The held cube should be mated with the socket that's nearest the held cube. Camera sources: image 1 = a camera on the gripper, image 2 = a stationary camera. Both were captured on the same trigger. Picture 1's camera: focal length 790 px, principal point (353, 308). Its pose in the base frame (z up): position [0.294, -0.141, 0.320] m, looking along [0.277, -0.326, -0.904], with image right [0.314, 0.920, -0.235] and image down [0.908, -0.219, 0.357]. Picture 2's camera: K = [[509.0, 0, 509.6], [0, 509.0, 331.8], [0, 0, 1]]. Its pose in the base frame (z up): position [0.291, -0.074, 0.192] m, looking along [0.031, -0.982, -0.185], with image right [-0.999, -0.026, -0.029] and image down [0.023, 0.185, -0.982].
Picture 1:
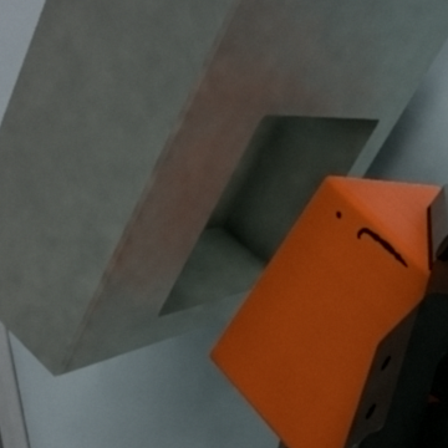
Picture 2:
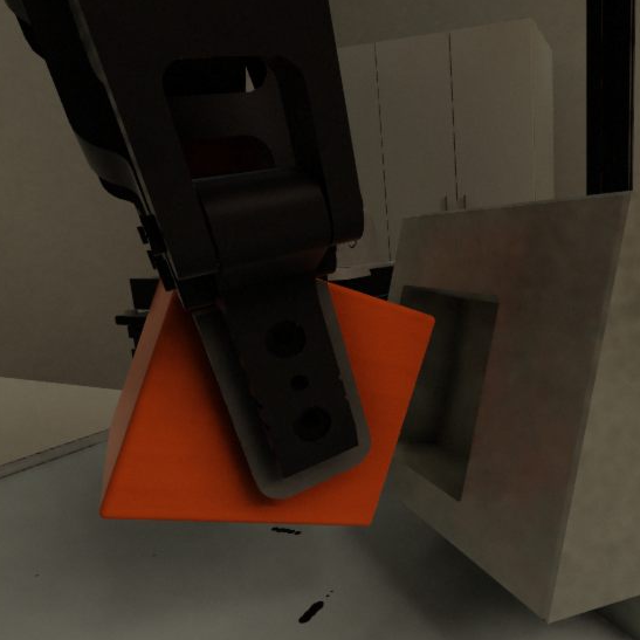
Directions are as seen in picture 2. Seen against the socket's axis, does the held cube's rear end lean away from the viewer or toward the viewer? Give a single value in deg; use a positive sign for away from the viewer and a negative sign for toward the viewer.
+1
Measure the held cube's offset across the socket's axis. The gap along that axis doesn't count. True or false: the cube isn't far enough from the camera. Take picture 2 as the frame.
False
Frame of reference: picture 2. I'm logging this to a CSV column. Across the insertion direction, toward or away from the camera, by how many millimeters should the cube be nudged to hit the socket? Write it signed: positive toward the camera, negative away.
5.6
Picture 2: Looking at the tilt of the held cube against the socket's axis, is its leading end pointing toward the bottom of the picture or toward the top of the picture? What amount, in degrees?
7° down
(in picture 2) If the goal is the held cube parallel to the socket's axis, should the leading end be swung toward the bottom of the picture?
no
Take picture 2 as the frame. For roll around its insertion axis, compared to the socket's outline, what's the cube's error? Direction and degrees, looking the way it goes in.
Clockwise 2°
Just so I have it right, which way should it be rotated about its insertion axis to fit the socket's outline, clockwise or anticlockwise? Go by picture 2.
Anticlockwise
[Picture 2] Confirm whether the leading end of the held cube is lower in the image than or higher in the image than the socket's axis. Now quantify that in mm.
5.7 mm lower
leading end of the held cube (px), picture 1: (328, 264)
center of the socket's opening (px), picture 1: (275, 212)
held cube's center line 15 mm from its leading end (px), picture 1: (371, 308)
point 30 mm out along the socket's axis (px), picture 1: (373, 295)
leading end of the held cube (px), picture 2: (366, 394)
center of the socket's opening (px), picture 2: (427, 378)
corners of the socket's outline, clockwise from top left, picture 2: (403, 284), (500, 295), (460, 503), (373, 441)
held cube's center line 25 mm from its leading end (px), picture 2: (268, 375)
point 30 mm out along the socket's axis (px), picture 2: (320, 368)
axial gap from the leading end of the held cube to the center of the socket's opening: 15.1 mm
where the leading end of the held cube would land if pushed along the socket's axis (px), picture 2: (415, 398)
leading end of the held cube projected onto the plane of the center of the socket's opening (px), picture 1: (281, 225)
